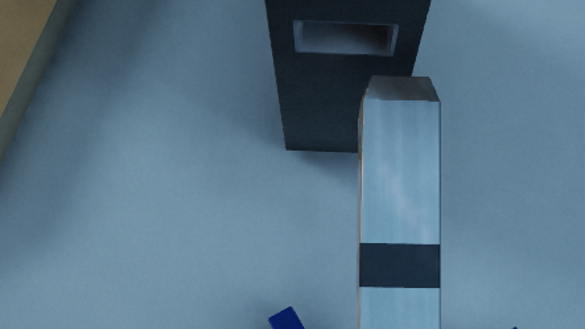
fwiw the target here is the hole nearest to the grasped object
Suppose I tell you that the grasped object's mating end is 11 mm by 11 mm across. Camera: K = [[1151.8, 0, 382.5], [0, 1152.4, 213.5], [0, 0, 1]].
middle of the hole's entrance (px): (345, 39)
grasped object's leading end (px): (398, 83)
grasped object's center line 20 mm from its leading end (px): (397, 221)
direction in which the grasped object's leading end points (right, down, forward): [0.01, -0.98, 0.18]
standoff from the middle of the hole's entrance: 3.7 mm
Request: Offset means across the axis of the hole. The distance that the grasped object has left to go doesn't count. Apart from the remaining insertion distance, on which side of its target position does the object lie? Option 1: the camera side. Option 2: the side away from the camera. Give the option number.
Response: 2
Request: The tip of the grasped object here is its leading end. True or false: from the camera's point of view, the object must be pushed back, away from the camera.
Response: False
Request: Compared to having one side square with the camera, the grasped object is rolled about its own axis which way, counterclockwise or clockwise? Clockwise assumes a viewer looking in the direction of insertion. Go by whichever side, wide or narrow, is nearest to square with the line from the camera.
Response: clockwise
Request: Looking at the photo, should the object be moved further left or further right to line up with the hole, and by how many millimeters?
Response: Further left, 7.6 mm
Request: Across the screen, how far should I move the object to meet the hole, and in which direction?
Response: 7.6 mm to the left
